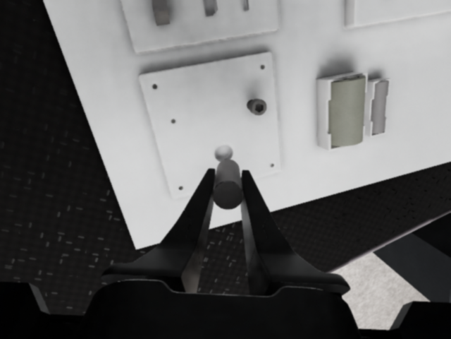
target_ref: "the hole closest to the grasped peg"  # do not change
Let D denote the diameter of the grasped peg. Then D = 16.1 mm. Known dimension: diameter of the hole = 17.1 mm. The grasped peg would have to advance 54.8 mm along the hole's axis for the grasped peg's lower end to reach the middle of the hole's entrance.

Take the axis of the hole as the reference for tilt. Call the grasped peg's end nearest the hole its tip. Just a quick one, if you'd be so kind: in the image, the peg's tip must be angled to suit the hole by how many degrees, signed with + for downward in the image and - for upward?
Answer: -5.3°

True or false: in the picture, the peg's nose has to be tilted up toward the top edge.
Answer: True

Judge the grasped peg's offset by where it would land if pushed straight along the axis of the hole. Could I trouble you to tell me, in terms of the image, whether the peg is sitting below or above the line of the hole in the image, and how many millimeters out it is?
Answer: Above, 4.6 mm

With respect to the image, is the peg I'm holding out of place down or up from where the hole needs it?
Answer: up

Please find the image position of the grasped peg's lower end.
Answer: x=228, y=170

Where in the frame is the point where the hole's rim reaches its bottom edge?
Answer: x=223, y=162

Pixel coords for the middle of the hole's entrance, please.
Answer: x=223, y=153

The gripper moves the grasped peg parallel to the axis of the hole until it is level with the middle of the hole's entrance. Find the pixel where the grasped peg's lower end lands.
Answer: x=213, y=149

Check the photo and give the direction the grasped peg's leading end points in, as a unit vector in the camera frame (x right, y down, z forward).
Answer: [0.01, -0.27, 0.96]

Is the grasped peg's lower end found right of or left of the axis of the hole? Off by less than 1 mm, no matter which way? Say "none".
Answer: left

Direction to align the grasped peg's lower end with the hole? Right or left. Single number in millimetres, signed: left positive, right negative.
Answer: -9.7

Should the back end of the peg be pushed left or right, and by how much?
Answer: Right, 14.1°

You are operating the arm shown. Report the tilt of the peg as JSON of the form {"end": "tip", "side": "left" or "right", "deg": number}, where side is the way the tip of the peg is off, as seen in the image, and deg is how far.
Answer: {"end": "tip", "side": "right", "deg": 14.1}
